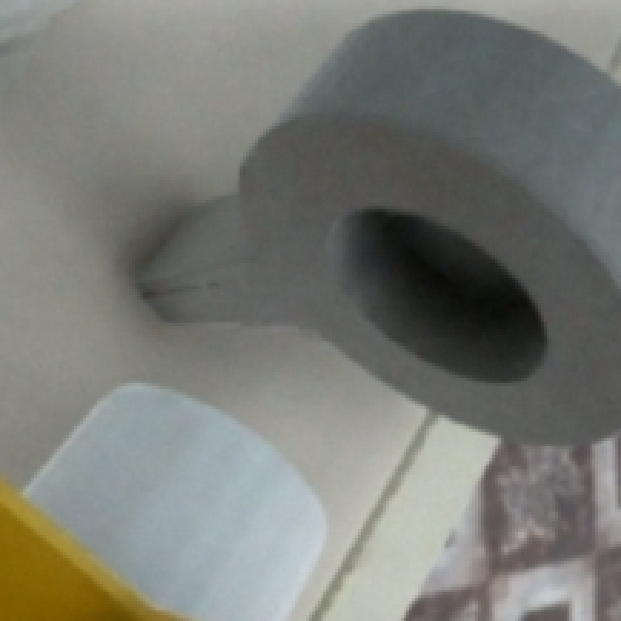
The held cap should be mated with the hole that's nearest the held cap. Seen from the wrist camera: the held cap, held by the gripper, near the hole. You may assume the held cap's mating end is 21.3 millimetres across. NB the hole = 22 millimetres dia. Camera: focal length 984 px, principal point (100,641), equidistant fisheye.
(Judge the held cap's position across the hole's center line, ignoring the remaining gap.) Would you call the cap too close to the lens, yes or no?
Yes

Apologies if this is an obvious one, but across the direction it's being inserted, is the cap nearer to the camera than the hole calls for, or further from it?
nearer

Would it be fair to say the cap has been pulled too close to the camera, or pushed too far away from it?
pulled

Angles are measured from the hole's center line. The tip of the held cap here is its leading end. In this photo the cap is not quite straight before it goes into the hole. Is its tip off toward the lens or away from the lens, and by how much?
Away from the lens, 5°

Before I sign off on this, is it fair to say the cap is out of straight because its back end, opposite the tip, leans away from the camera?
No

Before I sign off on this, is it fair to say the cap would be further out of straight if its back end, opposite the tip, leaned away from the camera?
No

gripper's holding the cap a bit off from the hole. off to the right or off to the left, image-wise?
to the left

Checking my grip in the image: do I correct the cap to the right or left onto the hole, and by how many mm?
Right, 7.2 mm
